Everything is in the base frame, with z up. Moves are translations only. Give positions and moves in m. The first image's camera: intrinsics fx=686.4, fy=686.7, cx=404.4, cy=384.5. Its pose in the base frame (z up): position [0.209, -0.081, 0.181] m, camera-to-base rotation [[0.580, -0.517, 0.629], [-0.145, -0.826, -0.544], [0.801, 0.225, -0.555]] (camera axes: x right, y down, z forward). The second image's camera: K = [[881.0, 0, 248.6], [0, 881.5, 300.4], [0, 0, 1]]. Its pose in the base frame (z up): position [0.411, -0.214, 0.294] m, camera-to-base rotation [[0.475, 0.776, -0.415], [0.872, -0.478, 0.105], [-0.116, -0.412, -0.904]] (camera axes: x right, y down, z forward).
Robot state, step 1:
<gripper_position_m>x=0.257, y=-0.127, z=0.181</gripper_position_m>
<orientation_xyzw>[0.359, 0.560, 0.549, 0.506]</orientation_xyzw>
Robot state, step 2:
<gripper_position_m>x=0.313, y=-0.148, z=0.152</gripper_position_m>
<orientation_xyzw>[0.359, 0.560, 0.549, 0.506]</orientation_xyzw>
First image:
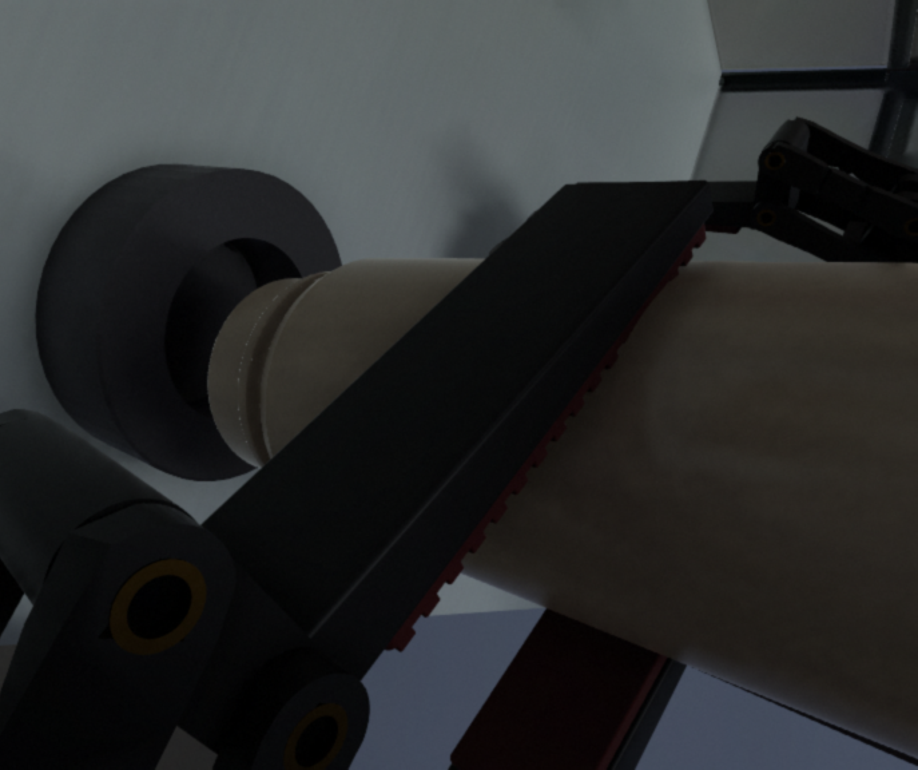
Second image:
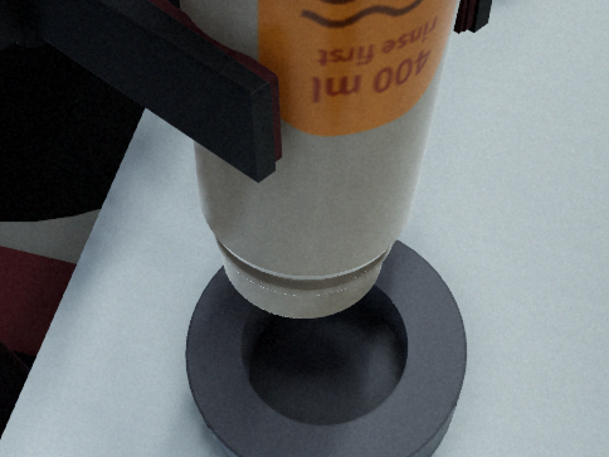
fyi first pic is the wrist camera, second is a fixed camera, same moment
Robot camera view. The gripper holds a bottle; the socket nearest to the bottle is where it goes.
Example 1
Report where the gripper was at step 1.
x=0.257, y=-0.127, z=0.181
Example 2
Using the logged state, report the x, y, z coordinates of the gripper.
x=0.313, y=-0.148, z=0.152
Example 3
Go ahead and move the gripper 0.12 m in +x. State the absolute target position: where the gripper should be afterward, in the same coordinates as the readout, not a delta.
x=0.433, y=-0.148, z=0.152
